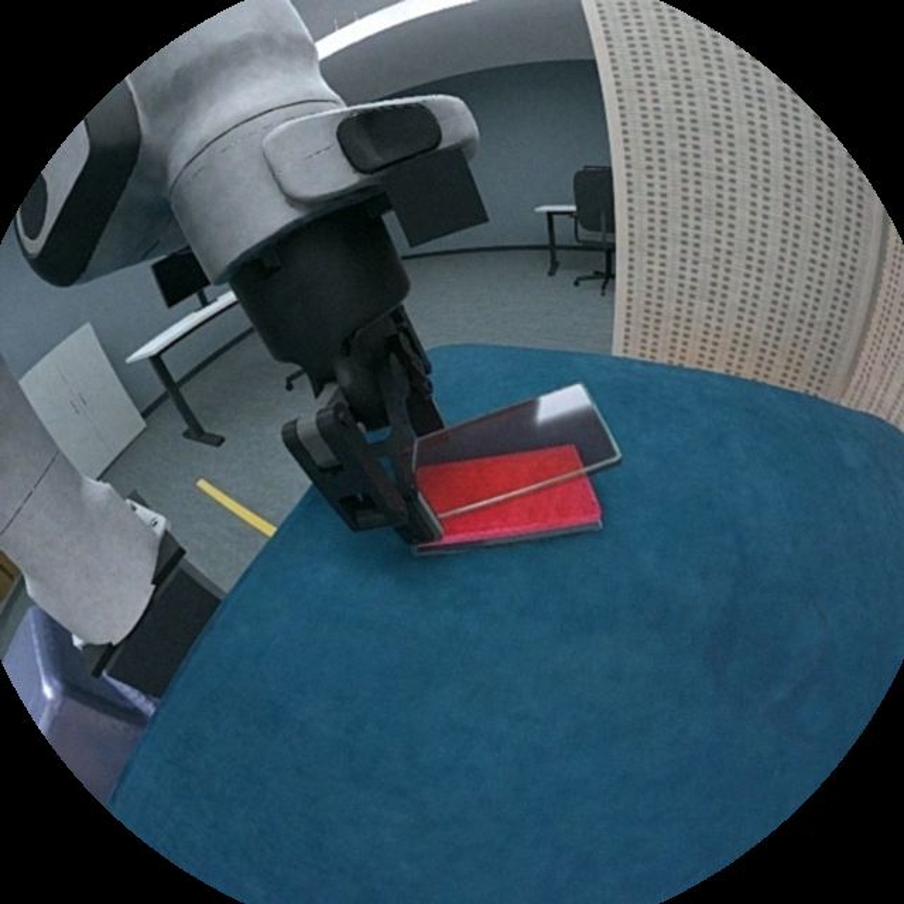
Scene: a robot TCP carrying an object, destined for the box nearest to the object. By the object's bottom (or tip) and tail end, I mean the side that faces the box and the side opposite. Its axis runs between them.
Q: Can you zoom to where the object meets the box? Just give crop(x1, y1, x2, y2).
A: crop(350, 290, 660, 600)
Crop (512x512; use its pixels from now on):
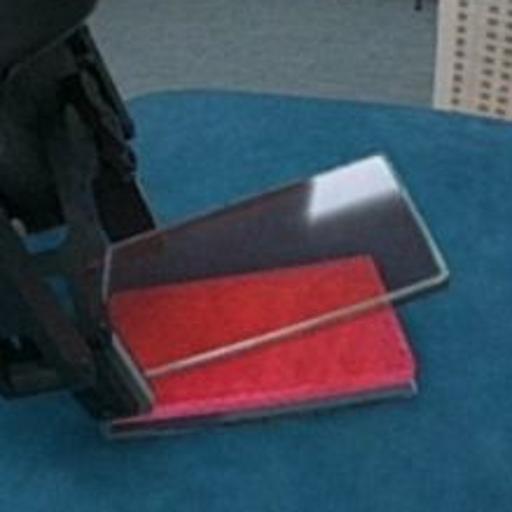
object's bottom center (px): (255, 267)
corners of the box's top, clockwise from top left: (112, 291), (370, 254), (417, 368), (105, 412)
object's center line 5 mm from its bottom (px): (251, 257)
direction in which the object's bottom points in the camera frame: [0.43, 0.68, 0.59]
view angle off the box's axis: 41°
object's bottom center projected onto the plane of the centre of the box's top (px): (260, 327)
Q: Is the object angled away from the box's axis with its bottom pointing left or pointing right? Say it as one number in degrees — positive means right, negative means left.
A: +16
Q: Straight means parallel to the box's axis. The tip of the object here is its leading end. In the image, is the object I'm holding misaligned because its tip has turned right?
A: Yes
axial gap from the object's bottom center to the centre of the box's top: 3.38 cm
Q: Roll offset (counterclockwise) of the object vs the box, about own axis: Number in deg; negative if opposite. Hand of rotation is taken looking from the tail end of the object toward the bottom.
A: -1
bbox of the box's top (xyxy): [105, 254, 417, 412]
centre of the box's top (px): (252, 327)
